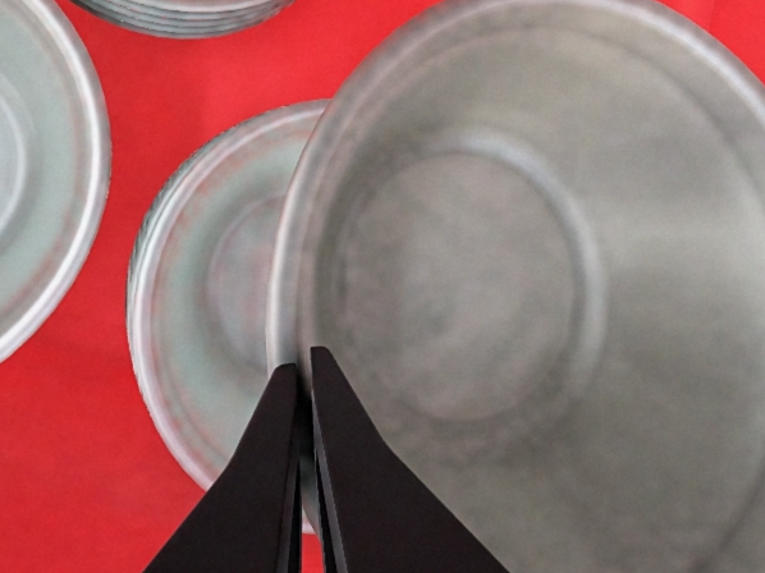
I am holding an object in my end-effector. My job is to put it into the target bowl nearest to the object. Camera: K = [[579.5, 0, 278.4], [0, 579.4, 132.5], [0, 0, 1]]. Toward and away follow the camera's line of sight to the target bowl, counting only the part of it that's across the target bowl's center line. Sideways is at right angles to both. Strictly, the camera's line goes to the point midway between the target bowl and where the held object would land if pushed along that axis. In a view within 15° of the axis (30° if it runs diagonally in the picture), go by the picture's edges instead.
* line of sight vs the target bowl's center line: 25°
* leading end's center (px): x=461, y=282
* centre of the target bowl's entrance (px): x=352, y=307
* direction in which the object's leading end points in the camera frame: [-0.26, 0.14, 0.96]
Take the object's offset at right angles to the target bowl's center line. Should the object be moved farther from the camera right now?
No
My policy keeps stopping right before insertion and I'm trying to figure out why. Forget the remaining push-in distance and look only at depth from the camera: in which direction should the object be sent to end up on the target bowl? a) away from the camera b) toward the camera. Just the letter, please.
b
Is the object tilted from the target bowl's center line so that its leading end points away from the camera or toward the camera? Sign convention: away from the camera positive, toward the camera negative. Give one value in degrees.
+1
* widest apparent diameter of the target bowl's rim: 403 px
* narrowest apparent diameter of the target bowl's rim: 362 px
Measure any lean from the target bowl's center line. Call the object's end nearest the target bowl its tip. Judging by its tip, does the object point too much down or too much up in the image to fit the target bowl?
down
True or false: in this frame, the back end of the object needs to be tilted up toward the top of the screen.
False
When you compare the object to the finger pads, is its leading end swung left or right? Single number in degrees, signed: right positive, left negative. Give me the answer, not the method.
-17
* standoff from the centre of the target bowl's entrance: 36.2 mm
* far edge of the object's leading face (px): x=580, y=326
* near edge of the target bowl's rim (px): x=168, y=242
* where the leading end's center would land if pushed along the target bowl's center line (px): x=404, y=267
